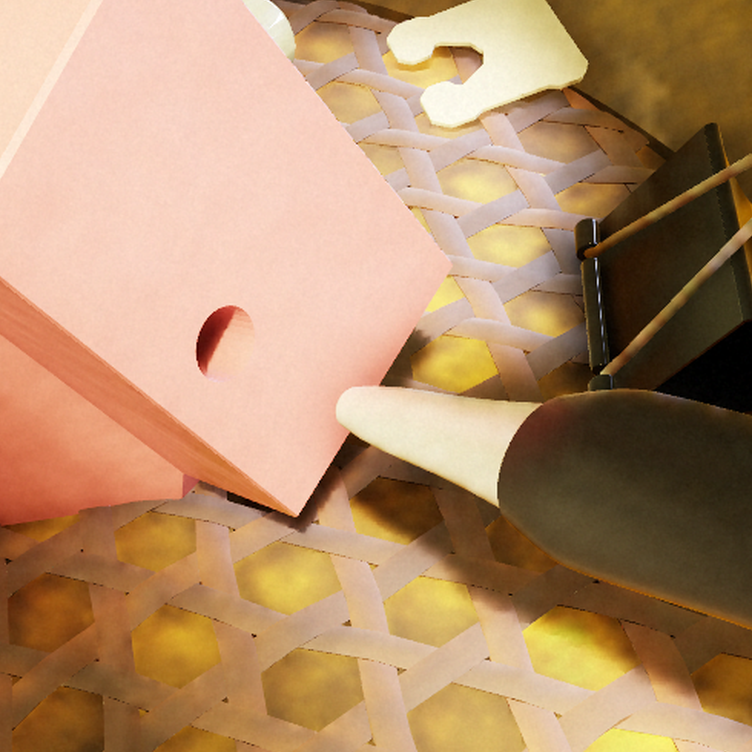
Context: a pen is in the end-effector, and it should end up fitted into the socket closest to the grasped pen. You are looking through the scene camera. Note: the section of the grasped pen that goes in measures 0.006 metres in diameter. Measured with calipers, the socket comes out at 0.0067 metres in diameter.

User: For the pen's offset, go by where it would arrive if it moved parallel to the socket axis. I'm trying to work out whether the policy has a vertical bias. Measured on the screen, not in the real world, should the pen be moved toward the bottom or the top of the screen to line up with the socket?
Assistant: Top
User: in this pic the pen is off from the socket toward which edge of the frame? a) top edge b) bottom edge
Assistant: b
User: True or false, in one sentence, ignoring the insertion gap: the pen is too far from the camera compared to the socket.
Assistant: False, it is not too far from the camera.
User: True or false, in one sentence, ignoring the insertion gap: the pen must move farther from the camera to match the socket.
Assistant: True, it must move farther from the camera.
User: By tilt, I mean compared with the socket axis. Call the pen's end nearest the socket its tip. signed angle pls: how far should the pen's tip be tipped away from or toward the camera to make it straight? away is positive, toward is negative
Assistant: -1.5°
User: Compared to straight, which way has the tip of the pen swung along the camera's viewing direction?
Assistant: Away from the camera
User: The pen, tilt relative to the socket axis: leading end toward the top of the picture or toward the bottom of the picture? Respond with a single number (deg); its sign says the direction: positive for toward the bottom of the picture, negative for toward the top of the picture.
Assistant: -1.1
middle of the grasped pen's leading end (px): (348, 406)
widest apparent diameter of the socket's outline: 78 px
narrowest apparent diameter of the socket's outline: 56 px
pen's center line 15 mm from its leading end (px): (515, 455)
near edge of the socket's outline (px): (197, 337)
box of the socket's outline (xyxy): [195, 305, 254, 382]
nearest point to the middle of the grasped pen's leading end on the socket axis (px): (393, 382)
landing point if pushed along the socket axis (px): (185, 363)
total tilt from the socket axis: 1.9°
